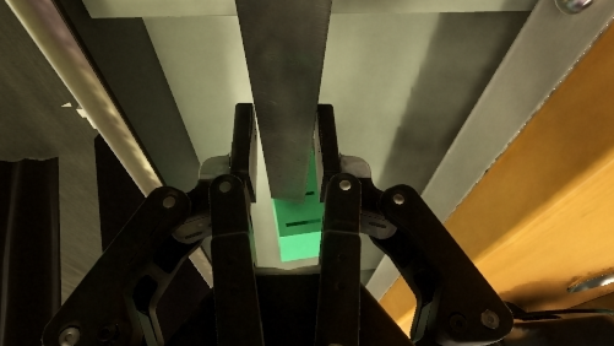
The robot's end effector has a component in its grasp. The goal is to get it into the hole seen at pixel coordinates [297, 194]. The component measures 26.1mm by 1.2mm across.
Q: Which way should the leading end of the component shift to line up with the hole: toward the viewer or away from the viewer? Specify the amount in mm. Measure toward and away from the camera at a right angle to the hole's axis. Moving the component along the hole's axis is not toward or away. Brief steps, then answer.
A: Leading end at (287, 200), hole at (297, 194)
Gap along the axis ≈ 11.1 mm
Pushed straight in, it lands at (287, 208)
Its miss has a component of 13.6 px toward the viewer
Scale that way ≈ 1.03 px/mm
Offset = 13.6 / 1.03 = 13.2 mm
=> away, 13.2 mm
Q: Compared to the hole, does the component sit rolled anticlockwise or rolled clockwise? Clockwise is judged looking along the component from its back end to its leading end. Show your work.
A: Across its leading end, its midline runs from (271, 197) to (304, 204)
Matched to the hole, that would run from (271, 203) to (304, 198)
So it's rolled about 20° clockwise
=> clockwise
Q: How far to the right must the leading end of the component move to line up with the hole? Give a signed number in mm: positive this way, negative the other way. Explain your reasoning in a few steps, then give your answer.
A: Leading end at (287, 200), hole at (297, 194)
Gap along the axis ≈ 11.1 mm
Pushed straight in, it lands at (287, 208)
Its miss has a component of 9.8 px to the left
Scale that way ≈ 1.22 px/mm
Offset = 9.8 / 1.22 = 8.0 mm
=> 8.0
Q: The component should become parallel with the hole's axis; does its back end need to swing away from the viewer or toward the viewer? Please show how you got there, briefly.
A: If it were straight, the component would be seen about 33° from end-on
It's seen about 18° from end-on
Its back end leans 33 - 18 = 15° toward the viewer, so its leading end points away from the viewer
=> away
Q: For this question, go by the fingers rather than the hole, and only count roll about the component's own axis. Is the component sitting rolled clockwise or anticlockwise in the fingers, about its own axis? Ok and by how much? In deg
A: clockwise, 12°
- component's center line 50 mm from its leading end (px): (287, 176)
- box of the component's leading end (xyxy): [271, 197, 304, 204]
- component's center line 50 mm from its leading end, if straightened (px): (286, 158)
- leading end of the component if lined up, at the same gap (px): (298, 187)
